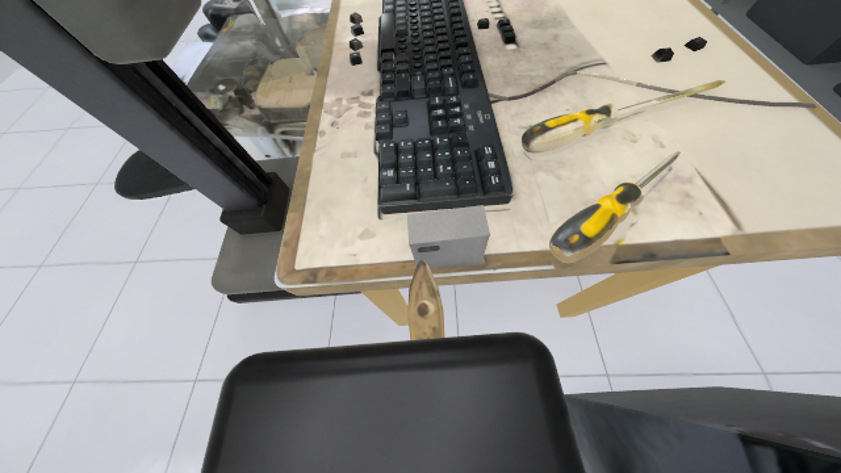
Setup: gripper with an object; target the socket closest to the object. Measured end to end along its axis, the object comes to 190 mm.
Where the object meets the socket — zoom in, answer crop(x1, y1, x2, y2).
crop(340, 200, 480, 340)
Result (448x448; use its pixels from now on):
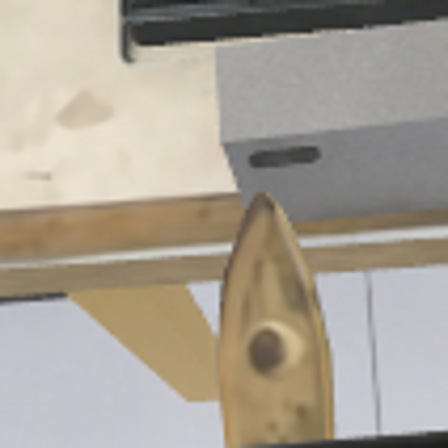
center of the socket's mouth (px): [284, 157]
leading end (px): [262, 193]
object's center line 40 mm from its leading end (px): [277, 388]
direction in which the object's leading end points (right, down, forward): [-0.07, -0.92, 0.38]
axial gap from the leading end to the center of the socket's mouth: 11.7 mm
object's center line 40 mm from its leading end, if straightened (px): [278, 386]
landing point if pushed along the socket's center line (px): [257, 144]
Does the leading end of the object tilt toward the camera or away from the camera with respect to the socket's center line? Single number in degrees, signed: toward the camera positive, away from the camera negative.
+4.2
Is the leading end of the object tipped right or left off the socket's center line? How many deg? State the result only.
right, 0.4 degrees
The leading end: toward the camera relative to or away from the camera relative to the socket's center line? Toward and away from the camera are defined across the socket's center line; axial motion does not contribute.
toward
